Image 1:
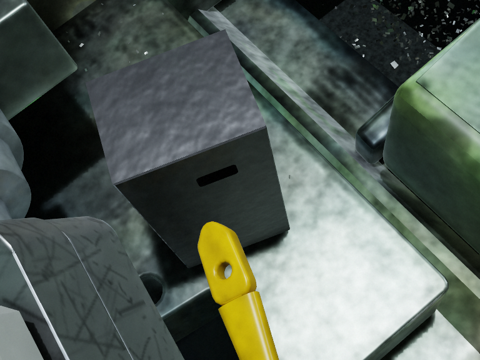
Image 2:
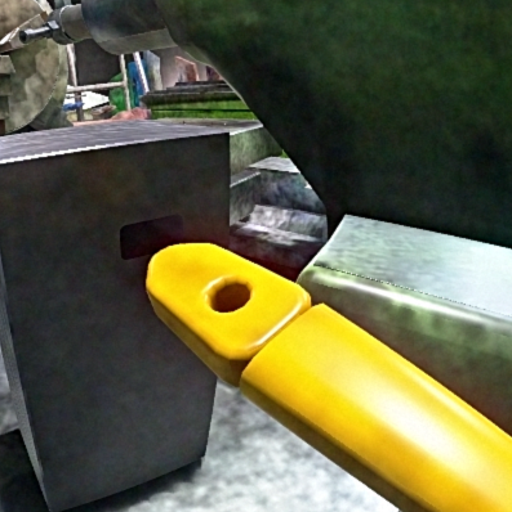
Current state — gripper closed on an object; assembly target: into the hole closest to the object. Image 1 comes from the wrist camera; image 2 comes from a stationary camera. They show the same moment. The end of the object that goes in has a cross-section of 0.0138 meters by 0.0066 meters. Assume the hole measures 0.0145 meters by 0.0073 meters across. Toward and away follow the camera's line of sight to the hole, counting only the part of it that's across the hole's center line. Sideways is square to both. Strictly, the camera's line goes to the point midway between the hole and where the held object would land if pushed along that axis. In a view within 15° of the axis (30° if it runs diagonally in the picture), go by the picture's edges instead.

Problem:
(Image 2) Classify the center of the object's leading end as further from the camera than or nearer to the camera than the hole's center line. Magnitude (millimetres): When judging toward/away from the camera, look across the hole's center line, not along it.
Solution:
nearer, 6.9 mm

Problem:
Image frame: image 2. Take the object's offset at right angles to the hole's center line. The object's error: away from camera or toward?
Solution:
Toward the camera.

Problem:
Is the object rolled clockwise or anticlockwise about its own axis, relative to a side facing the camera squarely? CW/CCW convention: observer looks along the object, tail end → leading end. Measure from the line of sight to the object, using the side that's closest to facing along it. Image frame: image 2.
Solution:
clockwise

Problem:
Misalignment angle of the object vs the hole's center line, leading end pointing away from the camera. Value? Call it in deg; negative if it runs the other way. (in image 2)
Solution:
-0.9

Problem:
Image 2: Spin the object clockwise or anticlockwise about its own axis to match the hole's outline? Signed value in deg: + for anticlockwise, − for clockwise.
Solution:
-19.2

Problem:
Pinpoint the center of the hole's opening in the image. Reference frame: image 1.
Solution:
(217, 175)

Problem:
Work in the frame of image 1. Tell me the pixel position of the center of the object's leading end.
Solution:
(210, 223)

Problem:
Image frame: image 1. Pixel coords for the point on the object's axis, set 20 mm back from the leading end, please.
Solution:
(230, 279)

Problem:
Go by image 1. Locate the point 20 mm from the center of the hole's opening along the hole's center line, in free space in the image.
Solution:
(235, 227)

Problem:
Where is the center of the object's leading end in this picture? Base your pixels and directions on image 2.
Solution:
(163, 264)

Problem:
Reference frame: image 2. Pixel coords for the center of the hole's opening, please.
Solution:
(152, 236)

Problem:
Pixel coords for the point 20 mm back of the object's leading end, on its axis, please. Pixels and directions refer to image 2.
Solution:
(246, 322)

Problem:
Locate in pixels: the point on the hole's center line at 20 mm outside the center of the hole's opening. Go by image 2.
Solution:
(212, 273)

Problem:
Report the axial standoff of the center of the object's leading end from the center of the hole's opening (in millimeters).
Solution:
16.6 mm

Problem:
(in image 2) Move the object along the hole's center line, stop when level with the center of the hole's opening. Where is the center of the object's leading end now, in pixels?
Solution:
(119, 233)

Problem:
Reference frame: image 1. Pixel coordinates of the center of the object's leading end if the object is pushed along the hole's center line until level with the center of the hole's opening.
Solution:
(196, 180)
